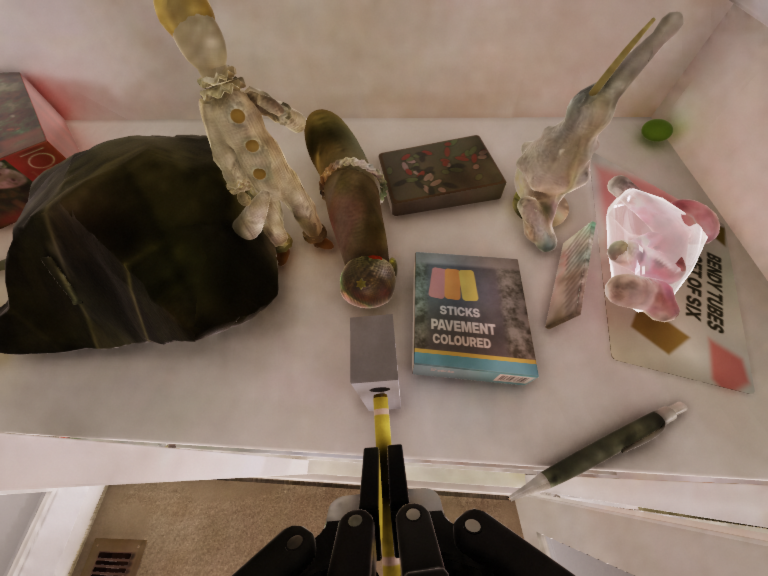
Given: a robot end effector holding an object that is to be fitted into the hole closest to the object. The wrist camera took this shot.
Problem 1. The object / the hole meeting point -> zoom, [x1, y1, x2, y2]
[350, 370, 450, 470]
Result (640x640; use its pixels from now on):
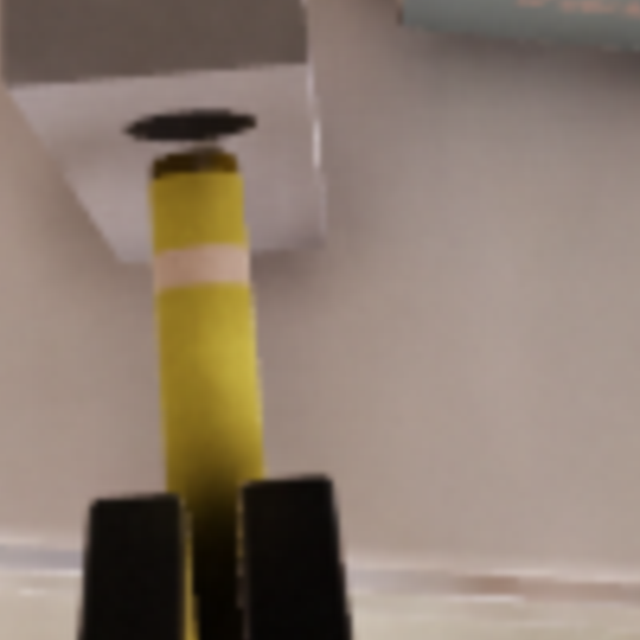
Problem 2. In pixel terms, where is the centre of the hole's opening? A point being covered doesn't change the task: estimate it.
[190, 126]
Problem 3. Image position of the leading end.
[193, 157]
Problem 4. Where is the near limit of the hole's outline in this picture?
[189, 110]
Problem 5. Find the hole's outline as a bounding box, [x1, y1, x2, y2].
[123, 110, 256, 141]
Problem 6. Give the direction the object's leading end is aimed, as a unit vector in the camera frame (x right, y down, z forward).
[-0.08, -0.85, 0.52]
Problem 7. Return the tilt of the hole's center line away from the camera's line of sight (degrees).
77 degrees
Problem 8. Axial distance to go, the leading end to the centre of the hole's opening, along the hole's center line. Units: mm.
2.1 mm
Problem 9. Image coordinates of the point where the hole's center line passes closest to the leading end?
[191, 152]
